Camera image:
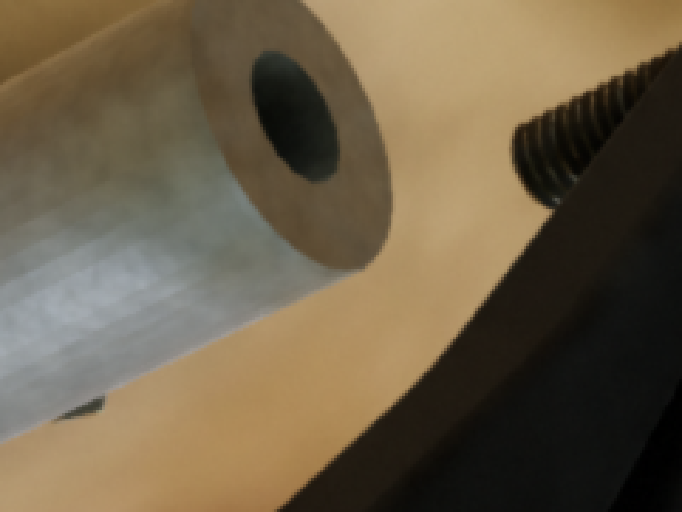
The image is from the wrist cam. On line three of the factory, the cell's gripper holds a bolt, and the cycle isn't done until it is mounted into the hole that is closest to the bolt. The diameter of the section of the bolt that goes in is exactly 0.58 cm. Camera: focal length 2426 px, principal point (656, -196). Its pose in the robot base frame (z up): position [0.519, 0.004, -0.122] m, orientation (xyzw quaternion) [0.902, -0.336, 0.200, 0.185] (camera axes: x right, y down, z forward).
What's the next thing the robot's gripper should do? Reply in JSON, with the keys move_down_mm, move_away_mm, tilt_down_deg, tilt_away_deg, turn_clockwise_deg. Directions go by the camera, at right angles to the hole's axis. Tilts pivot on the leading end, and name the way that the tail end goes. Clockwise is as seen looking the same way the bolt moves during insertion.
{"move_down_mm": -9.5, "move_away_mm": -0.2, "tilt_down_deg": 1, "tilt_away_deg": 4, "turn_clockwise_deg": 0}
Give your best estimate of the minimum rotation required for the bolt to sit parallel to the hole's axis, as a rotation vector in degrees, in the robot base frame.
[2, 3, -2]
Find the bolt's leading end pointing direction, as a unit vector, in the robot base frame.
[-0.79, -0.05, -0.61]
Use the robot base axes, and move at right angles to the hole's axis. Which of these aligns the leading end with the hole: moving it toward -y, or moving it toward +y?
+y
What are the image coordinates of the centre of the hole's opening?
(295, 116)
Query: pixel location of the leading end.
(535, 169)
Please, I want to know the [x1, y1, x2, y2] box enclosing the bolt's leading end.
[506, 125, 563, 214]
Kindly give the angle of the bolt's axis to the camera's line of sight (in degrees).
63°
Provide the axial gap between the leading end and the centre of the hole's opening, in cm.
1.31 cm
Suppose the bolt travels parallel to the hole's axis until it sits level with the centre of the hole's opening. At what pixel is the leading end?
(362, 252)
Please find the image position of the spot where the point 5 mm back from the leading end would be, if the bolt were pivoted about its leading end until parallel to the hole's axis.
(604, 136)
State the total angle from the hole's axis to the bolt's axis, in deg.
4°
